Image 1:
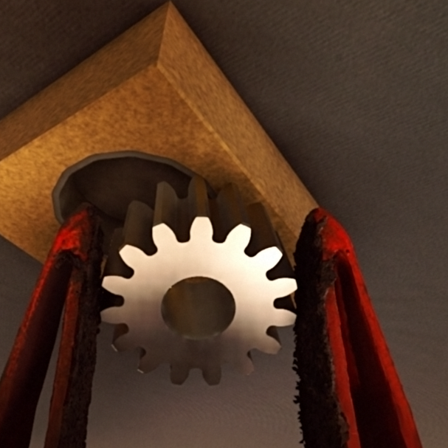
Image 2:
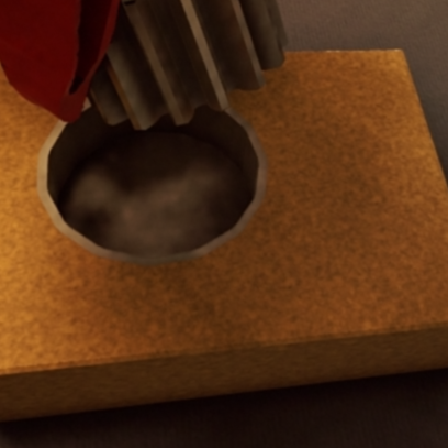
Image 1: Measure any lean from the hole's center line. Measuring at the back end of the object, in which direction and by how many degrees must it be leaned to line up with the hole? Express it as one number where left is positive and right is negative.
+2°
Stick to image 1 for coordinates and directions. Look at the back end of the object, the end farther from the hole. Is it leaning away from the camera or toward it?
Toward it
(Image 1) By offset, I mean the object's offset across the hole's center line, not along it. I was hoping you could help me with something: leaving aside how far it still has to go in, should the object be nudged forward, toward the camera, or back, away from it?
back
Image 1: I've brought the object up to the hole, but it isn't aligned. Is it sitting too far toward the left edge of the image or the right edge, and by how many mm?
The right edge, 16 mm
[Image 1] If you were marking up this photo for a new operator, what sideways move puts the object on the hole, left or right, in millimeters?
Left, 16 mm
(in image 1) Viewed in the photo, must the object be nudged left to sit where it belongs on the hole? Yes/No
Yes
